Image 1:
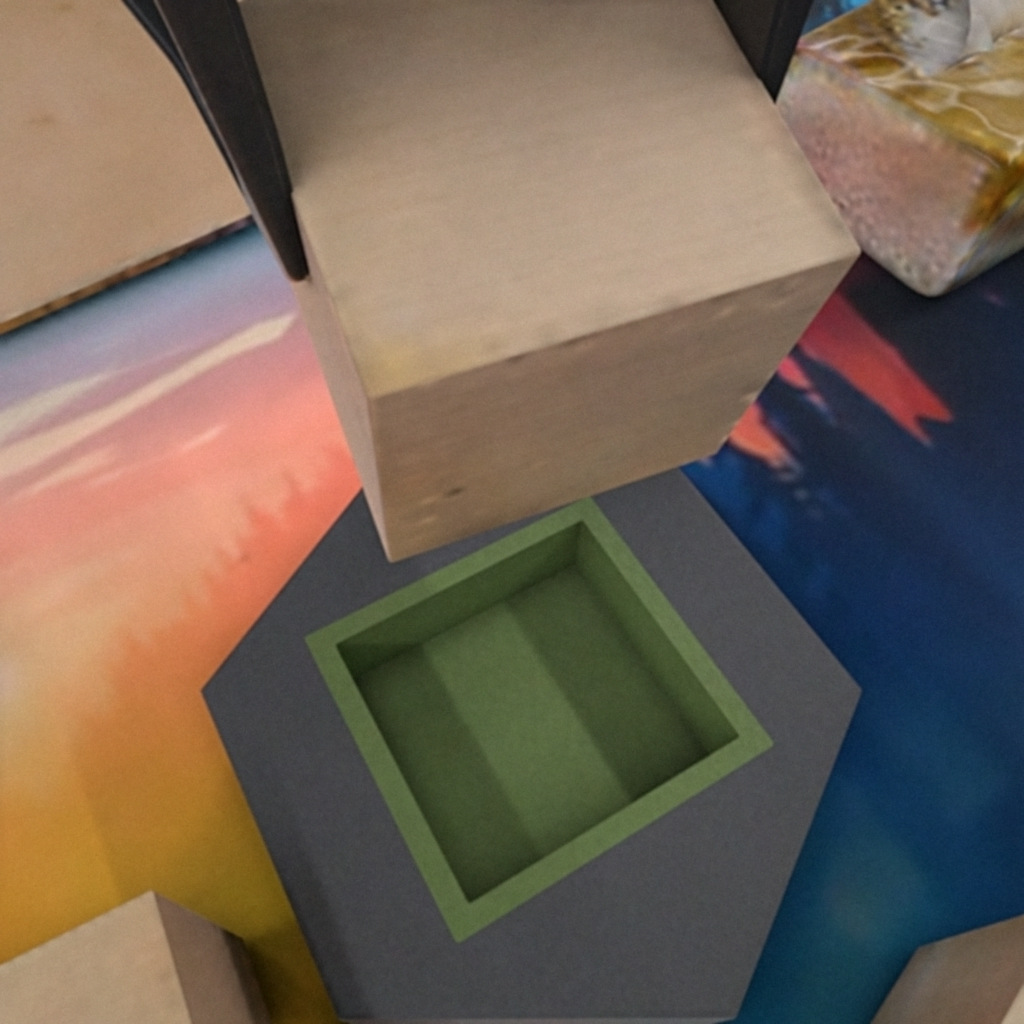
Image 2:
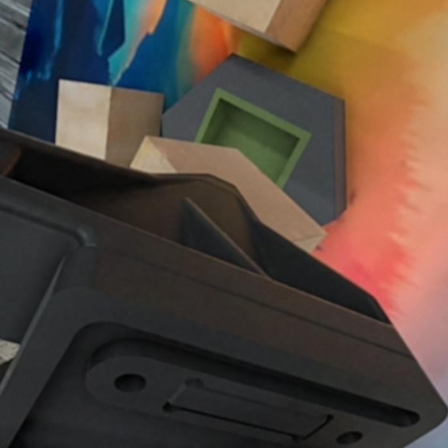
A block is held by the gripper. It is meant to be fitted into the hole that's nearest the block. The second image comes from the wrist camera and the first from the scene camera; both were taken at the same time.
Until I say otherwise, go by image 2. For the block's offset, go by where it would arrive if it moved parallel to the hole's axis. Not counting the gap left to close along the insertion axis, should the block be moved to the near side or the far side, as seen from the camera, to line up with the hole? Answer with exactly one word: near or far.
far
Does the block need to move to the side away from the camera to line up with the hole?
Yes
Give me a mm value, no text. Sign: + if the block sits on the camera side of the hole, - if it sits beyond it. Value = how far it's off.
15
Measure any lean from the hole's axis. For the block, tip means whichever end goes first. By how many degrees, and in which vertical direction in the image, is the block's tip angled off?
10.2° down
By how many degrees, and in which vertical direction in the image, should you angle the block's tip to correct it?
10.2° up
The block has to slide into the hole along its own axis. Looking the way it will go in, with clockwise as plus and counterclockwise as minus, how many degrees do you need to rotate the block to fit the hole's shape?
-8.5°
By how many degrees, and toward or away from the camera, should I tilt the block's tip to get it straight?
6.7 degrees, away from the camera.
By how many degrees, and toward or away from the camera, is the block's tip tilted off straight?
6.7 degrees, toward the camera.
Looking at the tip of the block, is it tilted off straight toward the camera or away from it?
Toward
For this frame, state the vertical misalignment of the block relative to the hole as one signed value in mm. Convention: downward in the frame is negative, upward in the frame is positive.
-39 mm
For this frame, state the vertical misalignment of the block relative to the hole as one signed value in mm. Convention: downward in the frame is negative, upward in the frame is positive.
-39 mm
